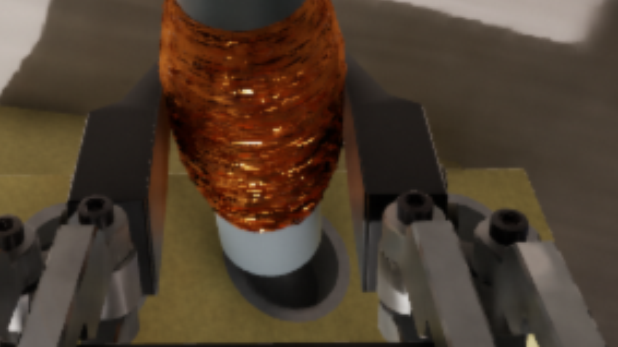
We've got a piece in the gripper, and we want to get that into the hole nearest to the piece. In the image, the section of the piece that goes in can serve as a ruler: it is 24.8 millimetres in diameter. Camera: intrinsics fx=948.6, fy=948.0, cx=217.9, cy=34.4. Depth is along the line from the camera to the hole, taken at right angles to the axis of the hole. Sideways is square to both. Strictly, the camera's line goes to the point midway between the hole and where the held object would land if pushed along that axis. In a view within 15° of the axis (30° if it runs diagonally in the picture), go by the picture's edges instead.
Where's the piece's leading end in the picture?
(270, 229)
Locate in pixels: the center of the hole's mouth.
(287, 256)
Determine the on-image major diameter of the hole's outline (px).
111 px
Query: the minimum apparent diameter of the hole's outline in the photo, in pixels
92 px
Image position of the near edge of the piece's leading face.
(244, 269)
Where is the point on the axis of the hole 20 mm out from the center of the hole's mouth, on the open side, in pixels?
(316, 218)
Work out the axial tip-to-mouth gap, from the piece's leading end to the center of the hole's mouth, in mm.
7 mm
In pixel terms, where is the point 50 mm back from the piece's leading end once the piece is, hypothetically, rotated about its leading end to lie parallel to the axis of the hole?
(349, 115)
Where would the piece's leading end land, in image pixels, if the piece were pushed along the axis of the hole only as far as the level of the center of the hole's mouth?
(260, 242)
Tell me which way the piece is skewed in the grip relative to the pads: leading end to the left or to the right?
Right
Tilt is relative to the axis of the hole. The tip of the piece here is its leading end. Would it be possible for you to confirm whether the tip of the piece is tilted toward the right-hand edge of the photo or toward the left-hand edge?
It is tilted toward the right-hand edge.
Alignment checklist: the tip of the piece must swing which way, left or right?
left
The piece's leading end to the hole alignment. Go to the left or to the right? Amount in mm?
Right, 7 mm
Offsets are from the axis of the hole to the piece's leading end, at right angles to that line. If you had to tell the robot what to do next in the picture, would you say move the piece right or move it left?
I'd say move it right.
